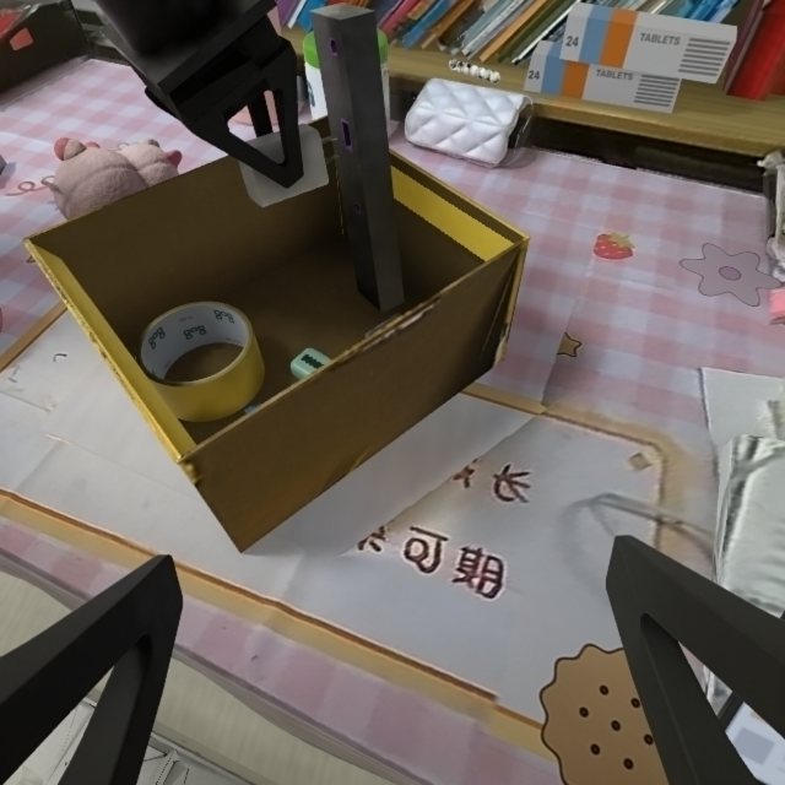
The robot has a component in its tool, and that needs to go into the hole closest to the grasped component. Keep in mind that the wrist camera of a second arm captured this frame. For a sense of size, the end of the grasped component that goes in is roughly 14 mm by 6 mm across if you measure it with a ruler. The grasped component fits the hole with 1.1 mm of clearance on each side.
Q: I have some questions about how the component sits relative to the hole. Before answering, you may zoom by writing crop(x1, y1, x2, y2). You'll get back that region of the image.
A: crop(260, 80, 390, 210)
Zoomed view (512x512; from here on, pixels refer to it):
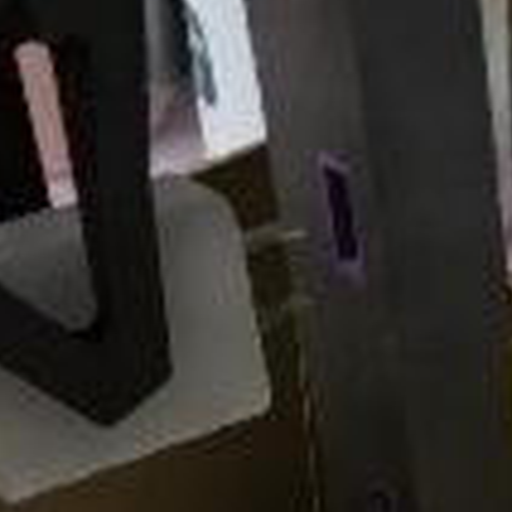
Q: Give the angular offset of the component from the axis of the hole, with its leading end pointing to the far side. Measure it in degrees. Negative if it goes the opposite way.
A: 1
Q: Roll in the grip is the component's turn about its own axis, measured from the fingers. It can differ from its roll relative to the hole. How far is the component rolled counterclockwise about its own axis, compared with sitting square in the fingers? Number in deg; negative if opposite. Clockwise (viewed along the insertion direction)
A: 6
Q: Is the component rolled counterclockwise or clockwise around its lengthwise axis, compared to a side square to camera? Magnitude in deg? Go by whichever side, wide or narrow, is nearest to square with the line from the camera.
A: 20 degrees clockwise
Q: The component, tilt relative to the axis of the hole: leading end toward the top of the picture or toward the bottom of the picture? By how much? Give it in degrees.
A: 0 degrees
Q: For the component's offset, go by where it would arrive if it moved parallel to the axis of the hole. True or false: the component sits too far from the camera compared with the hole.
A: True
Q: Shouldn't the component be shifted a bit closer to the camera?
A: Yes
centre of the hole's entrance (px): (342, 221)
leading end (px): (304, 264)
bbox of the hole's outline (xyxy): [323, 163, 362, 278]
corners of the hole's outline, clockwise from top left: (323, 163), (347, 176), (362, 278), (338, 264)
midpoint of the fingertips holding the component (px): (89, 372)
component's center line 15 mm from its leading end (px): (225, 290)
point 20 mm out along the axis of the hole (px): (235, 257)
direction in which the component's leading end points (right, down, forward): [0.84, -0.44, 0.33]
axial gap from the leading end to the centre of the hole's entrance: 5 mm
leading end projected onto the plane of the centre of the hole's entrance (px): (329, 255)
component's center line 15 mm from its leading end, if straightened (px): (225, 291)
